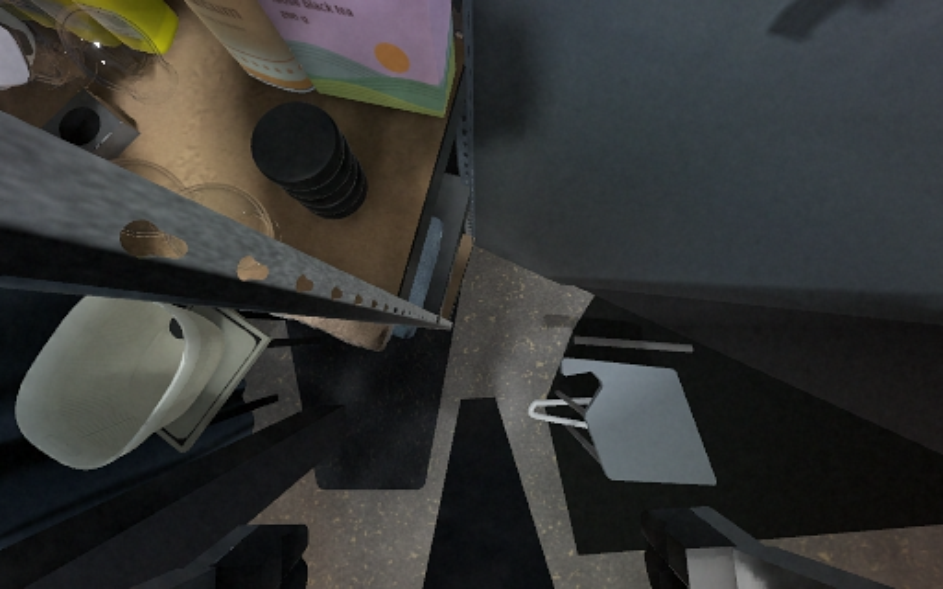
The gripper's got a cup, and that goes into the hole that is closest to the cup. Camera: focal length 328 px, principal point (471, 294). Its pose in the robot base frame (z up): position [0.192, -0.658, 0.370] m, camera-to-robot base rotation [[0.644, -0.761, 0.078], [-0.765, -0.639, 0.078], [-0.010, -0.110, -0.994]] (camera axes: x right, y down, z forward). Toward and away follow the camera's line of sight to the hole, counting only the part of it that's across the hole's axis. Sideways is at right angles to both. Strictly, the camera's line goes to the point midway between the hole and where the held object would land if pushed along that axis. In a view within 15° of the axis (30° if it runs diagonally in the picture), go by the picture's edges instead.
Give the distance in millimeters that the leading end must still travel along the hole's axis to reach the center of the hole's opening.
52 mm

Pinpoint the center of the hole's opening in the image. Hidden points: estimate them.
(79, 126)

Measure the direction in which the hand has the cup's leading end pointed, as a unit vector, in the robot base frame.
[-0.07, 0.06, -1.00]

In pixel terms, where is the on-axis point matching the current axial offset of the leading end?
(16, 93)

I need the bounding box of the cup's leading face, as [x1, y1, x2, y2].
[21, 50, 71, 91]

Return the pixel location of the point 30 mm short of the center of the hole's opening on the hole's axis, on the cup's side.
(45, 108)

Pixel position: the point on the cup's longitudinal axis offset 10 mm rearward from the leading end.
(33, 62)

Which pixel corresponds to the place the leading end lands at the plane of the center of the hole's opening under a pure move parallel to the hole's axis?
(105, 106)

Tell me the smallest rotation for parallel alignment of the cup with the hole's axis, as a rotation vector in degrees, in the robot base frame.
[-3, -4, 0]

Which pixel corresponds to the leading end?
(46, 71)

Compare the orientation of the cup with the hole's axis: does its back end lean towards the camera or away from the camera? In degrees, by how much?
4° towards

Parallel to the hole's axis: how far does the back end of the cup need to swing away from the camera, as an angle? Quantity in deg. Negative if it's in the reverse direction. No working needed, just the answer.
4

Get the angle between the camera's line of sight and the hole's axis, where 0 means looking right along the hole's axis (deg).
56

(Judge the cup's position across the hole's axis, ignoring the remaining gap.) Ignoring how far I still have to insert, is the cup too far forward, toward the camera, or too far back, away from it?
It's too far forward.

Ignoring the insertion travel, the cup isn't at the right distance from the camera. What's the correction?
Move it farther from the camera.

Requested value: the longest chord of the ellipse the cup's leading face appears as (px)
50

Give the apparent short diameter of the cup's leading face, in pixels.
41

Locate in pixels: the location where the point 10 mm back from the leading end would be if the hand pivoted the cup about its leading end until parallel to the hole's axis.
(32, 62)

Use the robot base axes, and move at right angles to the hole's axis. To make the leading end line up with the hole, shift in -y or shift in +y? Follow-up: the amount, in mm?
Can't tell exactly from this view: somewhere between 4 mm -y and 7 mm +y. A closer look or another angle would help.

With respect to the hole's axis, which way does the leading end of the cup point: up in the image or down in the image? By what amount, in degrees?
3° down

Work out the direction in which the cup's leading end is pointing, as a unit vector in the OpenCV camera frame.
[-0.08, 0.12, 0.99]
